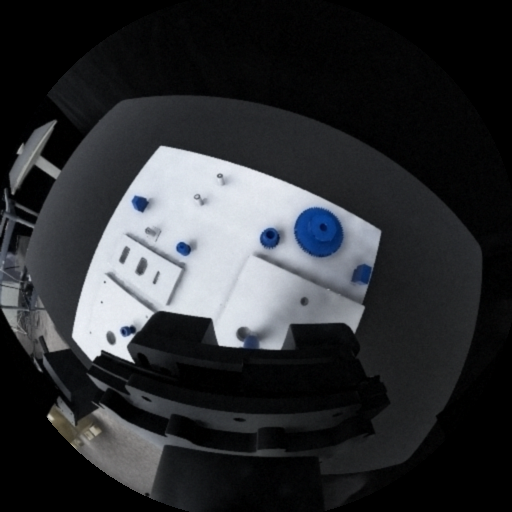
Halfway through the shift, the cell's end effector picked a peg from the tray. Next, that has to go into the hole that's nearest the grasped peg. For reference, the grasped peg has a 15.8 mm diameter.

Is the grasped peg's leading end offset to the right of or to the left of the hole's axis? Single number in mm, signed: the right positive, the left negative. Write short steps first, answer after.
Leading end at [251, 342], hole at [244, 334]
Gap along the axis ≈ 7.9 mm
Pushed straight in, it lands at [251, 340]
Its miss has a component of 7.7 px to the right
Scale that way ≈ 0.95 px/mm
Offset = 7.7 / 0.95 = 8.1 mm
Final answer: 8.1

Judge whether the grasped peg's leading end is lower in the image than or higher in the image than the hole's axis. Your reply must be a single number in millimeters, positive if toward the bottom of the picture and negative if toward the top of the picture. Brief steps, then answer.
Leading end at [251, 342], hole at [244, 334]
Gap along the axis ≈ 7.9 mm
Pushed straight in, it lands at [251, 340]
Its miss has a component of 5.7 px toward the bottom of the picture
Scale that way ≈ 0.89 px/mm
Offset = 5.7 / 0.89 = 6.4 mm
Final answer: 6.4
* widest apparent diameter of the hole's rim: 16 px
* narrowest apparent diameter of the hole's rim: 15 px
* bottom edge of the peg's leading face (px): [251, 348]
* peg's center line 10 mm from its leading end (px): [251, 346]
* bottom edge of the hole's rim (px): [244, 341]
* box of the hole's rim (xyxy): [236, 326, 252, 341]
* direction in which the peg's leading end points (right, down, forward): [0.01, 0.06, 1.00]
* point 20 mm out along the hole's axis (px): [242, 339]
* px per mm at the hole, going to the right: 0.9
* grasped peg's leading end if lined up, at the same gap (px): [243, 336]
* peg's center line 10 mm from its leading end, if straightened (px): [251, 344]
